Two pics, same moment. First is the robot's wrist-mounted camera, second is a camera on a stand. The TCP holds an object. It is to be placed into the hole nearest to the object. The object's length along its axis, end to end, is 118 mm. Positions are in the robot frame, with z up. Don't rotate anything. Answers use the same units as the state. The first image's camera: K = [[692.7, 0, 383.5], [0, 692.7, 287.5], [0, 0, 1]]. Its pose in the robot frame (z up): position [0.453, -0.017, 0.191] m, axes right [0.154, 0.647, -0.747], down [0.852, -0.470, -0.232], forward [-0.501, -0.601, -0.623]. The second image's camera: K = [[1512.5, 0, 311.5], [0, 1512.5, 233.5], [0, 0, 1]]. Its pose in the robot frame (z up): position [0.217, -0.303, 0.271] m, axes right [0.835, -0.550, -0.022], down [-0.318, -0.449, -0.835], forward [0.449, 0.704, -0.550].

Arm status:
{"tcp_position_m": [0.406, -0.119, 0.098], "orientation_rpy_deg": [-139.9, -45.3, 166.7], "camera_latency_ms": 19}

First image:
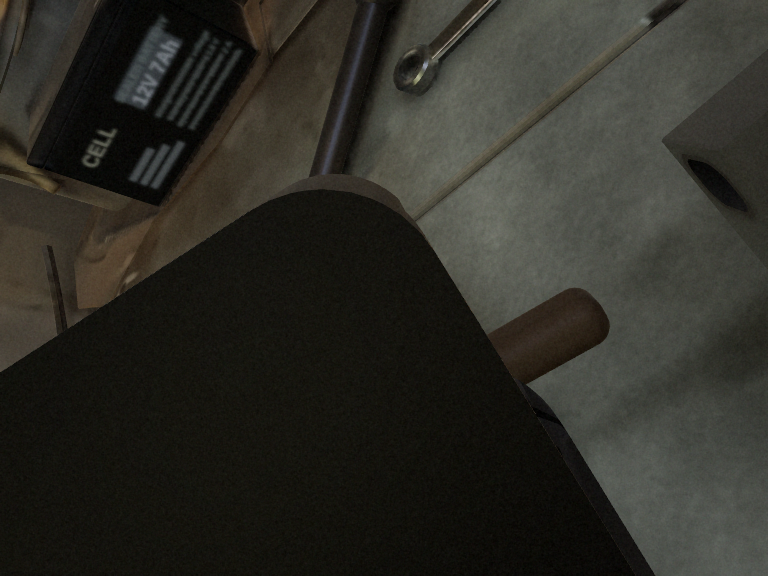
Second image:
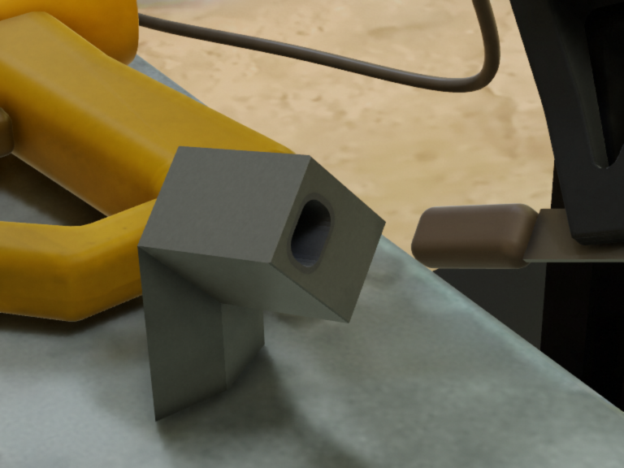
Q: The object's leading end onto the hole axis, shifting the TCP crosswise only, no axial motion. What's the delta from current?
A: [-0.004, -0.001, 0.000]
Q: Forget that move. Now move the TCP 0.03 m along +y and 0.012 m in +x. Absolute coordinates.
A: [0.418, -0.089, 0.098]
